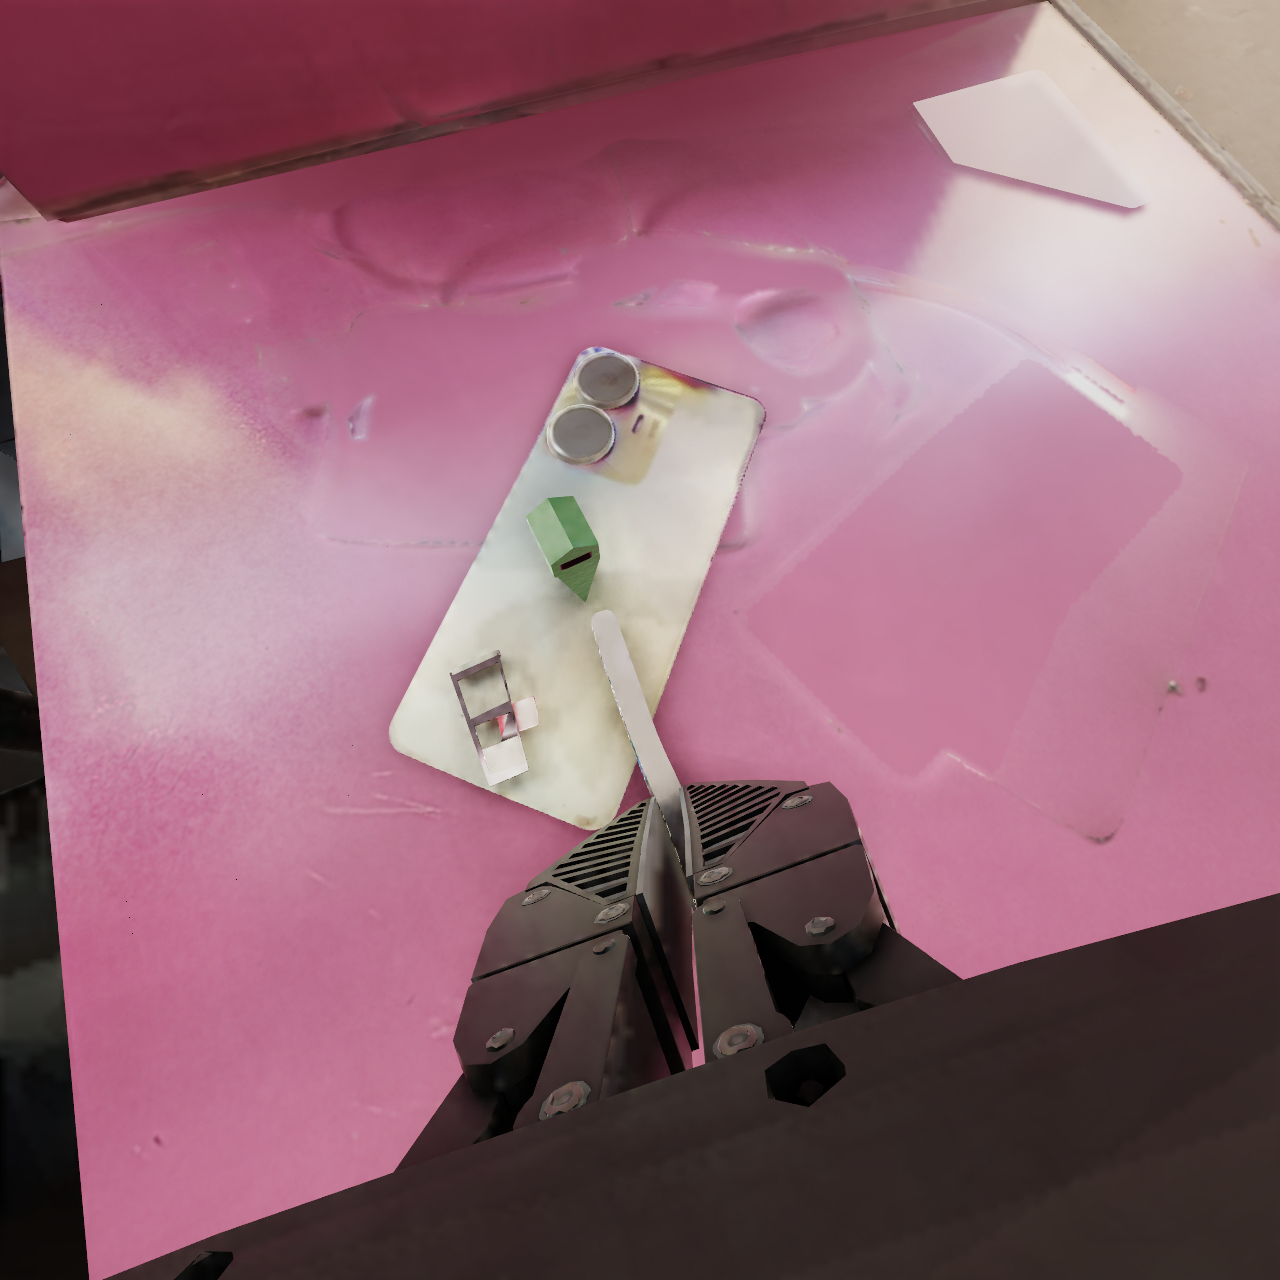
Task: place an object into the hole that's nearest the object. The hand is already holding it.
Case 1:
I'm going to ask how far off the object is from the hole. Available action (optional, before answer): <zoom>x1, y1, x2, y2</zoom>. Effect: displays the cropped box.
<zoom>530, 500, 730, 700</zoom>
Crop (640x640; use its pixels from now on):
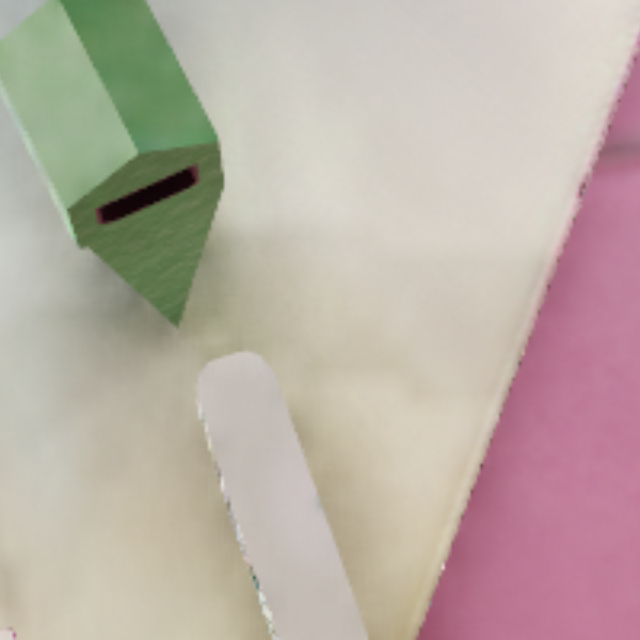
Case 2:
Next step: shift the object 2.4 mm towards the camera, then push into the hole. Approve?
Not yet. Tilt the object's rear end 7° right and 5° towards the camera, pivoting on its leading end. Twist it 5° counterclockwise, as seen from its rear end. Then make that move, and guide it straight in.
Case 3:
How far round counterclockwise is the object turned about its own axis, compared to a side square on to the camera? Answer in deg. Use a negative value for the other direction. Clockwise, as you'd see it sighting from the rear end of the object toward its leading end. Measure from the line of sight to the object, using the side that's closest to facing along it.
-9
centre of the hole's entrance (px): x=148, y=196
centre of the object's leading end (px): x=225, y=359
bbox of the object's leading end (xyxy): [192, 346, 258, 371]
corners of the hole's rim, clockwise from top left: x=98, y=208, x=193, y=166, x=196, y=184, x=103, y=226
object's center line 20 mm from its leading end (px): x=303, y=574
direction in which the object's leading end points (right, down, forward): [-0.34, -0.92, 0.18]
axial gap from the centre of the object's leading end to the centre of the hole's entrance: 16.0 mm
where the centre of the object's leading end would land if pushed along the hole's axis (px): x=148, y=209
